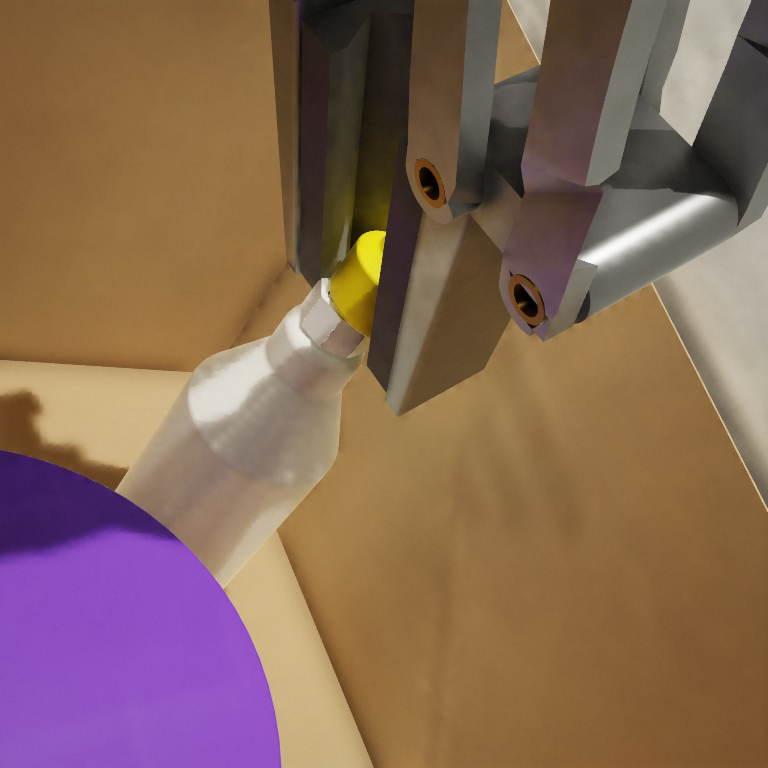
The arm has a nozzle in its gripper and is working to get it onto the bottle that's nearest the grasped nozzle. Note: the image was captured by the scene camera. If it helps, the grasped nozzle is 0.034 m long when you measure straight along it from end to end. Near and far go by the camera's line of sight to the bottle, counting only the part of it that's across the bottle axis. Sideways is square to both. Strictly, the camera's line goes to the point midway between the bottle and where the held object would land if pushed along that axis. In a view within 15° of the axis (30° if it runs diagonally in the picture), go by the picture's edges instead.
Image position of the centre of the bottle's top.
(354, 300)
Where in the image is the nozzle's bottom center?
(372, 308)
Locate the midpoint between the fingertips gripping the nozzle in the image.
(384, 306)
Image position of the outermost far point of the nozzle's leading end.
(388, 286)
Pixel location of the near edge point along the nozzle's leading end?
(355, 331)
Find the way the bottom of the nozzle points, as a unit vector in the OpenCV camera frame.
[-0.53, 0.62, 0.58]
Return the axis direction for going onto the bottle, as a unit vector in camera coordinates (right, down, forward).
[-0.53, 0.62, 0.58]
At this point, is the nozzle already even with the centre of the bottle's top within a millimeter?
yes
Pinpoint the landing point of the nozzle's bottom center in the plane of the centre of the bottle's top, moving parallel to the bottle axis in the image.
(371, 310)
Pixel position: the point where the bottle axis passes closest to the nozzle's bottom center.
(355, 298)
